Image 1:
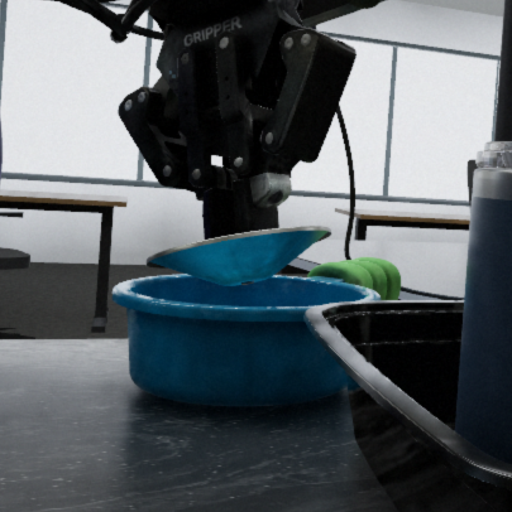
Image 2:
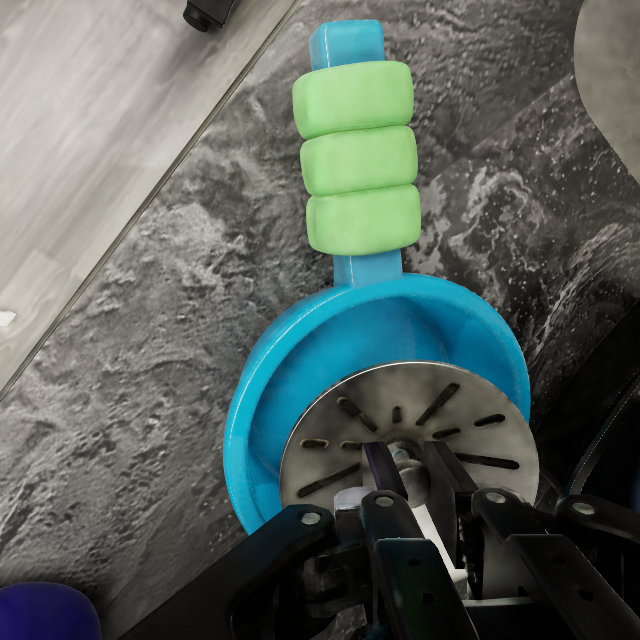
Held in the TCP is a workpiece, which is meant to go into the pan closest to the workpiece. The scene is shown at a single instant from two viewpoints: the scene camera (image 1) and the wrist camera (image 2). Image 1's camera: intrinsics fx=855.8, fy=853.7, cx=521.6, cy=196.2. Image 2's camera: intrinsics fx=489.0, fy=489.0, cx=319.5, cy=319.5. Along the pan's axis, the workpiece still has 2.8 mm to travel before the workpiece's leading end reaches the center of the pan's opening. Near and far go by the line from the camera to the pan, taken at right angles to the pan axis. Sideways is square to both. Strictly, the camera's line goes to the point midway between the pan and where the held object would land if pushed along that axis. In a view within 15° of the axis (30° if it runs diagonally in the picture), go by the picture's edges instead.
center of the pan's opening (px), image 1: [252, 288]
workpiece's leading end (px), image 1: [248, 283]
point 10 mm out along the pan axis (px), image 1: [254, 267]
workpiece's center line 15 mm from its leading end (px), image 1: [242, 252]
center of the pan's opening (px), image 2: [394, 440]
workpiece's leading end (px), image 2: [399, 454]
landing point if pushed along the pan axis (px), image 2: [395, 451]
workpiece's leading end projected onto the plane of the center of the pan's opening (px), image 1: [247, 289]
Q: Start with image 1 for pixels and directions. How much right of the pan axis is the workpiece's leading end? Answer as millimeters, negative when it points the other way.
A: -2.4
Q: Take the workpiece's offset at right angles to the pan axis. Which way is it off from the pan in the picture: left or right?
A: Left
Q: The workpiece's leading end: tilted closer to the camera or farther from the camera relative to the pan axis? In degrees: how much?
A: 12 degrees closer
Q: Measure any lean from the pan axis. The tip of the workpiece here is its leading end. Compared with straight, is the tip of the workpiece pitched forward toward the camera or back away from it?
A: The tip is pitched forward toward the camera.
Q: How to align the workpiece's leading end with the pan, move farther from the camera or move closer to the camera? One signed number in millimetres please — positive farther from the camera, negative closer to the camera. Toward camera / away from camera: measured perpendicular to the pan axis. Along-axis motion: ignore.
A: 3.6
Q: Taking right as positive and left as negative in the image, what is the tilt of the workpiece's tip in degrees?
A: 13°
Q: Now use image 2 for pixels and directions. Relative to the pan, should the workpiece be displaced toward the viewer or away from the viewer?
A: Toward the viewer
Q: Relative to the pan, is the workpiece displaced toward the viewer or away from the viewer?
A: Away from the viewer
